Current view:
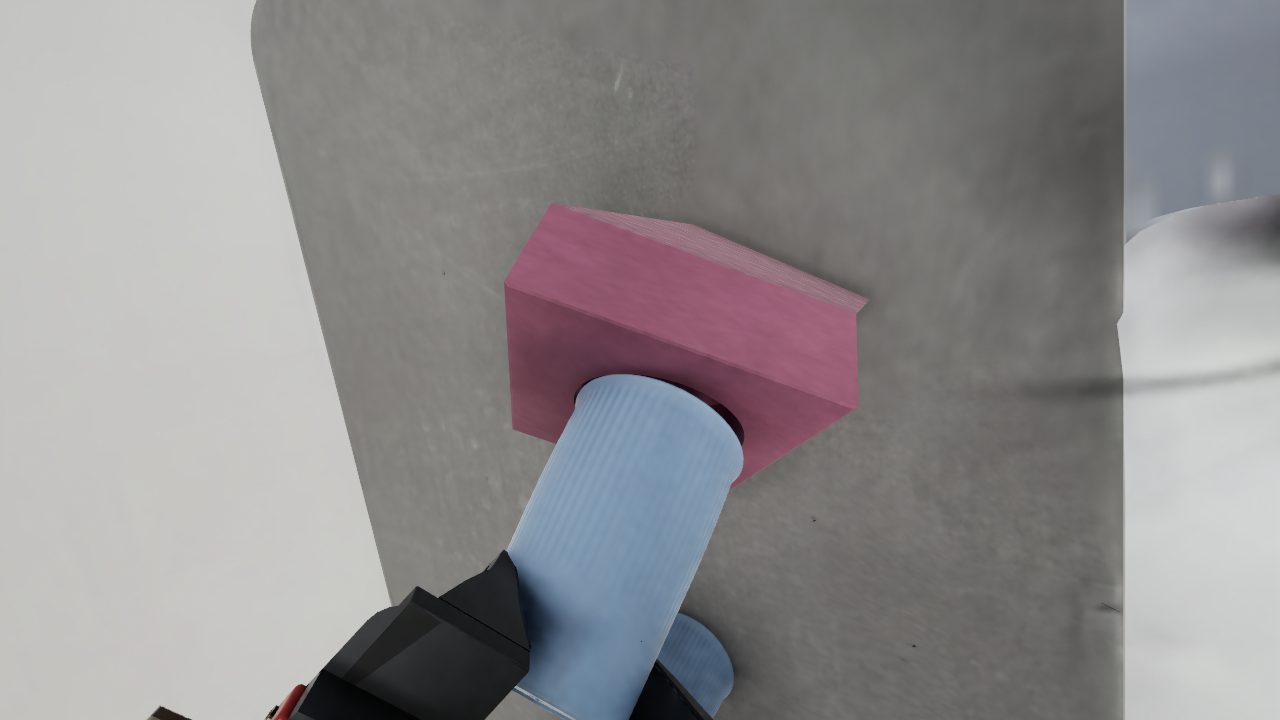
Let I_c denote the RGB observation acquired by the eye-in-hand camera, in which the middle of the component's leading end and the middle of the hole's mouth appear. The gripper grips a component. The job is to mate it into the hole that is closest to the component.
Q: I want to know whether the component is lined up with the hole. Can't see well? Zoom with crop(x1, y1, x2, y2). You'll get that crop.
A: crop(400, 70, 1050, 720)
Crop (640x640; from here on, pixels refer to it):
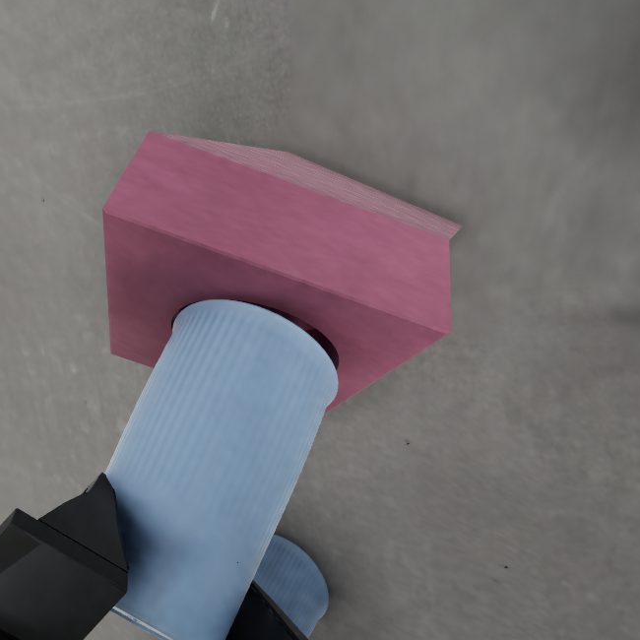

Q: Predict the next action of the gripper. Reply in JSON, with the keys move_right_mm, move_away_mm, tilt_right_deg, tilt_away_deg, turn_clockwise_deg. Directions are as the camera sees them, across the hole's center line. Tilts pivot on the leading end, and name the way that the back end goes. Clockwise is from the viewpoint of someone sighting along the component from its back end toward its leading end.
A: {"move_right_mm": -1.2, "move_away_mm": 5.3, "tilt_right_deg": 8, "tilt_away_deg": 8, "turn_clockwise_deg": 0}
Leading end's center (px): (251, 361)
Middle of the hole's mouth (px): (252, 348)
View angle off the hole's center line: 64°
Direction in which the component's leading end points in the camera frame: [0.37, -0.67, 0.64]
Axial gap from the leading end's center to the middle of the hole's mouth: 9.3 mm
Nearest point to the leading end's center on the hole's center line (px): (248, 364)
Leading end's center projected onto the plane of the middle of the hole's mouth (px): (255, 344)
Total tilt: 12°
